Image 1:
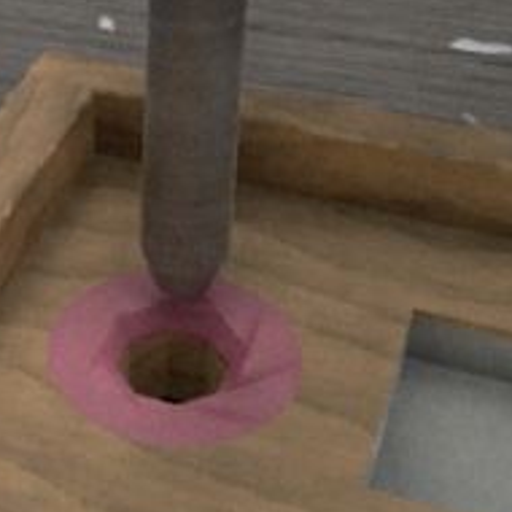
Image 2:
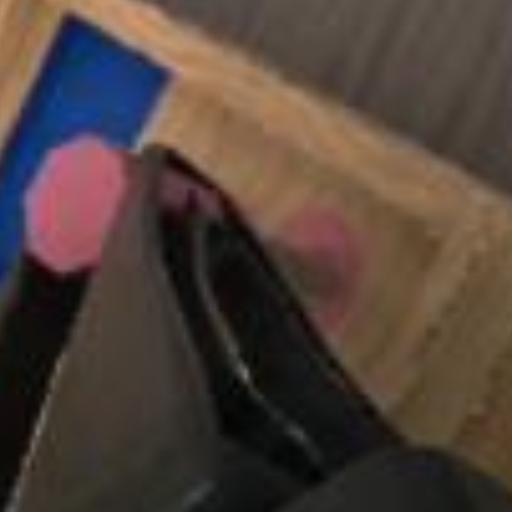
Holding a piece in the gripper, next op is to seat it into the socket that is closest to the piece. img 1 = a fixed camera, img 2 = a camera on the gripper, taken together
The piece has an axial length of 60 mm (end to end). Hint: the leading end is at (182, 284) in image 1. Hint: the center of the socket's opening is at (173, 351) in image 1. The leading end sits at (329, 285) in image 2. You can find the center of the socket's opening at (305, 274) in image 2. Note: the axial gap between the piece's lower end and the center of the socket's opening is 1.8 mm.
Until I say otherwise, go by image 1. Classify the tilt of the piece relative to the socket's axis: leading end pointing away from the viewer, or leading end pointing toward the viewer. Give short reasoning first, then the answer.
Leading end at (182, 284)
20 mm back along its center line: (193, 79)
If it were straight, that would be at (190, 99)
The difference has a component of 23.3 px away from the viewer
At about 6.44 px/mm, that's 23.3 / 6.44 = 3.6 mm
Its rear end leans asin(3.6 / 20) = 10° that way, so its leading end points toward the viewer
So: Toward

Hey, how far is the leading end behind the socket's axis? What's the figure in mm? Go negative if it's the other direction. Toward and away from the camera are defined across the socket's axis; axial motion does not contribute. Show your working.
Image 1: leading end at (182, 284), socket at (173, 351)
Image 2: leading end at (329, 285), socket at (305, 274)
Let g be the gap along the axis, d the offset away from image 1's camera, and s the offset to the right in image 1
s ≈ 0.6 mm
In image 1 it looks 6.1 mm out along the axis: 0.72 g + 0.69 d = 6.1
In image 2 it looks -4.0 mm out along the axis: 0.66 g - 0.75 d - 0.03 s = -4.0
Solving: g = 1.8 mm, d = 6.9 mm
So: +6.9

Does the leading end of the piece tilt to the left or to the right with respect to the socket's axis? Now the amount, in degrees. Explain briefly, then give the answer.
Leading end at (182, 284)
20 mm back along its center line: (193, 79)
If it were straight, that would be at (190, 99)
The difference has a component of 2.6 px to the right
At about 12.2 px/mm, that's 2.6 / 12.2 = 0.2 mm
Its rear end leans asin(0.2 / 20) = 1° that way, so its leading end points to the left
So: Left, 1°
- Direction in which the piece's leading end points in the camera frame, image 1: [0.03, 0.91, 0.42]
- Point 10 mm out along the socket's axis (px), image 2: (264, 261)
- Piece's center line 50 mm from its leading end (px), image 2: (128, 221)
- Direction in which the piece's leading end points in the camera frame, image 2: [0.58, 0.19, 0.79]
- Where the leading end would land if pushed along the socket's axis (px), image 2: (336, 287)
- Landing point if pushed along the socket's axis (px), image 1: (182, 299)

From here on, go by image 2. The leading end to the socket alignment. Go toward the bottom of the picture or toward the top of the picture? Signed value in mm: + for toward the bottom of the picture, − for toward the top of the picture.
-0.4
